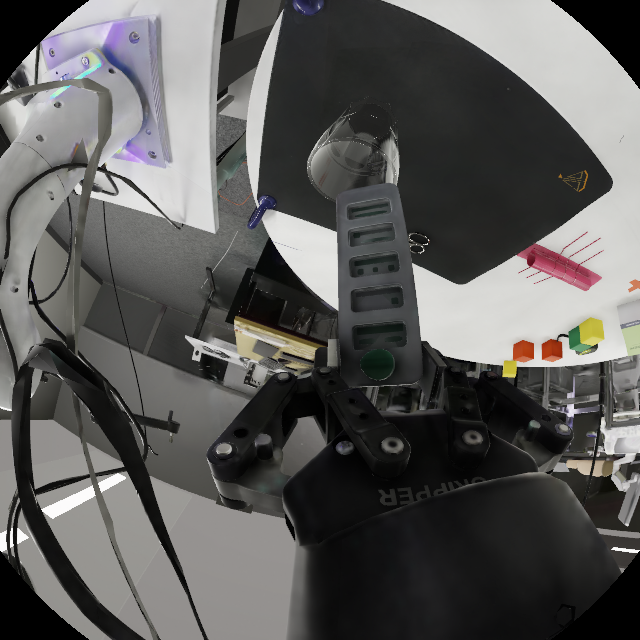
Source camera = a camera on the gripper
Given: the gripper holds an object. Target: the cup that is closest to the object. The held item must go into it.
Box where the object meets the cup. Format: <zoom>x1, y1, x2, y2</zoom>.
<zoom>150, 60, 520, 430</zoom>
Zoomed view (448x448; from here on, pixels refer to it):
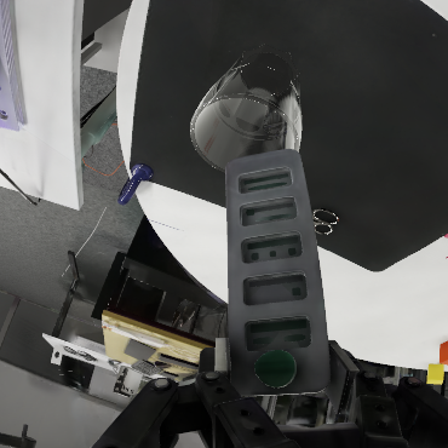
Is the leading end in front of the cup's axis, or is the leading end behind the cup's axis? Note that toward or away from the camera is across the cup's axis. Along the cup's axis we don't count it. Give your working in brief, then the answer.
Leading end at (261, 154), cup at (243, 141)
Gap along the axis ≈ 14.7 mm
Pushed straight in, it lands at (265, 141)
Its miss has a component of 5.1 px toward the viewer
Scale that way ≈ 1.07 px/mm
Offset = 5.1 / 1.07 = 4.8 mm
Answer: In front
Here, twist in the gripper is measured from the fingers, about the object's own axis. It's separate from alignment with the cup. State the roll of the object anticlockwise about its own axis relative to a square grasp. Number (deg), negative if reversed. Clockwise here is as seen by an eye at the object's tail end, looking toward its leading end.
19
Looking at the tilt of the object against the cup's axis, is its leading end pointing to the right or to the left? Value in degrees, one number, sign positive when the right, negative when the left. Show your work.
Leading end at (261, 154)
50 mm back along its center line: (268, 214)
If it were straight, that would be at (248, 210)
The difference has a component of 21.1 px to the right
At about 1.75 px/mm, that's 21.1 / 1.75 = 12.1 mm
Its tail end leans asin(12.1 / 50) = 14° that way, so its leading end points to the left
Answer: -14
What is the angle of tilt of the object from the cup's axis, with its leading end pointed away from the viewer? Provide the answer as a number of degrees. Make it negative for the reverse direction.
-1
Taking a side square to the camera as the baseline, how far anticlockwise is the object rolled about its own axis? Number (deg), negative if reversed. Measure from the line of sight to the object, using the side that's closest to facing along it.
7
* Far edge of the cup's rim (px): (234, 174)
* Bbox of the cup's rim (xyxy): [193, 98, 294, 176]
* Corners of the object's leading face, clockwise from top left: (229, 158), (293, 147), (294, 151), (231, 163)
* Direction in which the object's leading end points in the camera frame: [0.01, -0.95, 0.31]
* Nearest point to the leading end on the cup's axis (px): (239, 153)
